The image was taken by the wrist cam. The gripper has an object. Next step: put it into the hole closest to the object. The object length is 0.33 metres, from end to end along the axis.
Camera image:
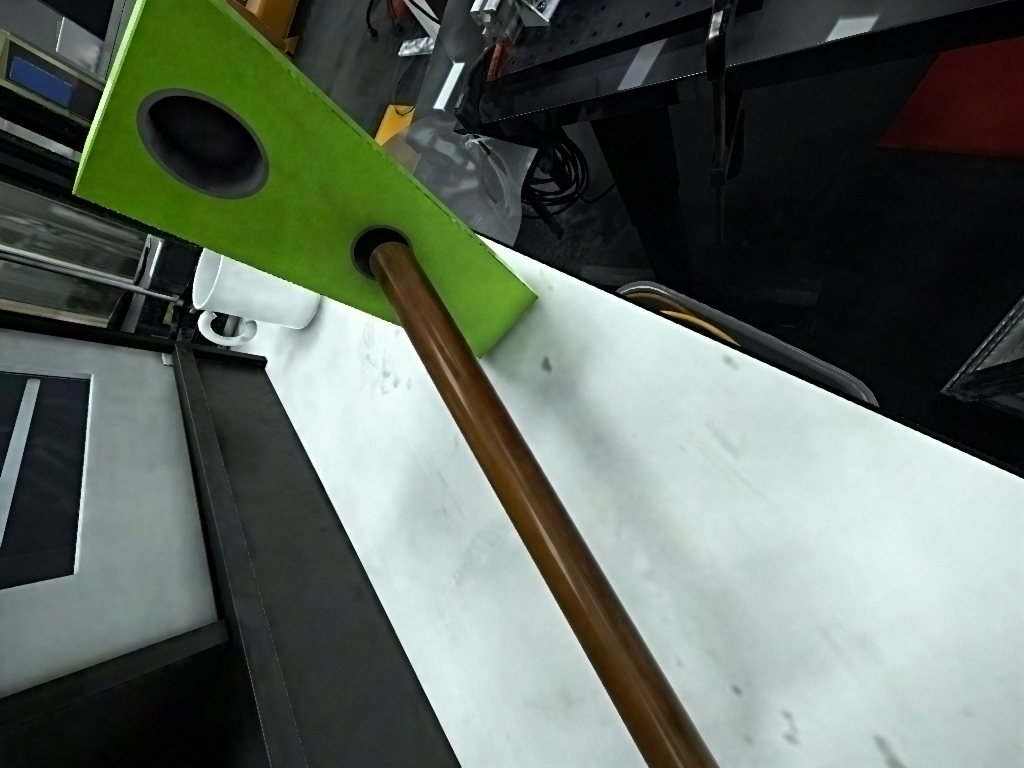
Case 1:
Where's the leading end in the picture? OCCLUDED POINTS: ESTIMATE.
(390, 257)

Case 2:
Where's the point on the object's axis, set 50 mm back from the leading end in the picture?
(450, 361)

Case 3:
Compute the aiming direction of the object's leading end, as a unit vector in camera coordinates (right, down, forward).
[-0.51, -0.79, 0.35]

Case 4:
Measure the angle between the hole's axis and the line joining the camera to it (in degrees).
33 degrees

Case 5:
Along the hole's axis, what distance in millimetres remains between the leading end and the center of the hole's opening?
3 mm

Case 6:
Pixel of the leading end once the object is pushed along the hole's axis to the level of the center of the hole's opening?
(387, 253)

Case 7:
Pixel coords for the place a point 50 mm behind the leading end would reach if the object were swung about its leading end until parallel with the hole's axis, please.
(448, 348)

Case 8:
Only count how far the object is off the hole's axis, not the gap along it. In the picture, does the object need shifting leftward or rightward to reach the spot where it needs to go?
It needs shifting leftward.

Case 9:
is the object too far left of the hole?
no

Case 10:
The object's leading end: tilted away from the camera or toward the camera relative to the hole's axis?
toward

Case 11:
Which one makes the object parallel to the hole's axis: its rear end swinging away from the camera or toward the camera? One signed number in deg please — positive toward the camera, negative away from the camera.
+8

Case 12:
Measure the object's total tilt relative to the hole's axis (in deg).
8 degrees
